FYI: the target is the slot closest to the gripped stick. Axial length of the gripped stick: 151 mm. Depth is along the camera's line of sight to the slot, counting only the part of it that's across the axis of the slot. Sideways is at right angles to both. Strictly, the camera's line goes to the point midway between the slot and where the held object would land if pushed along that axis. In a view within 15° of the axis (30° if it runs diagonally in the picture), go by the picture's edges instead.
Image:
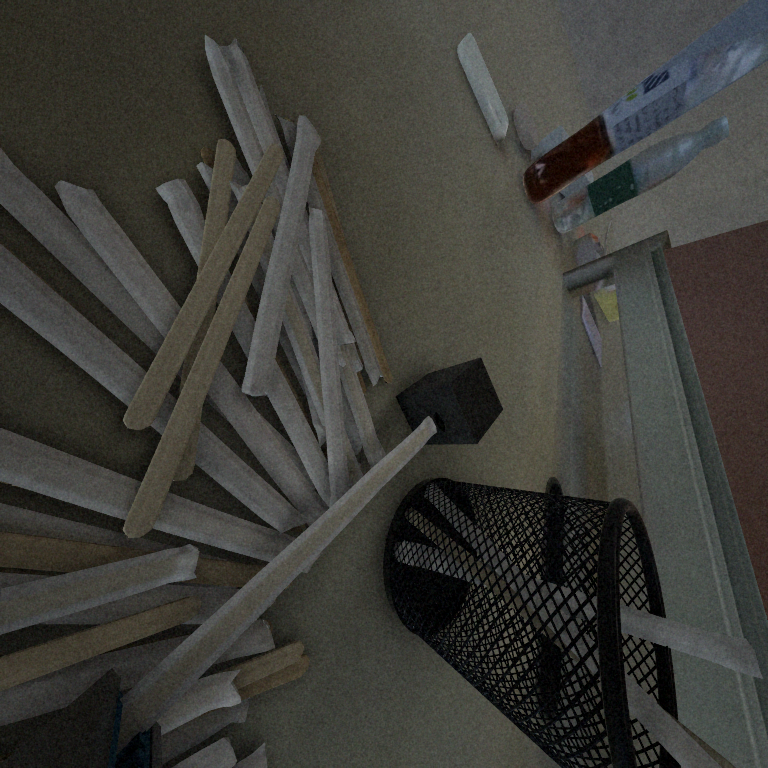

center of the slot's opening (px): [439, 422]
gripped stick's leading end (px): [433, 423]
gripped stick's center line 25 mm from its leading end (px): [405, 450]
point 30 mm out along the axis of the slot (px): [408, 452]
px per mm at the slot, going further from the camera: 1.2
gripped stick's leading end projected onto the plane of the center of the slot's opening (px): [440, 416]
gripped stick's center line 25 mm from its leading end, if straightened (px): [405, 449]
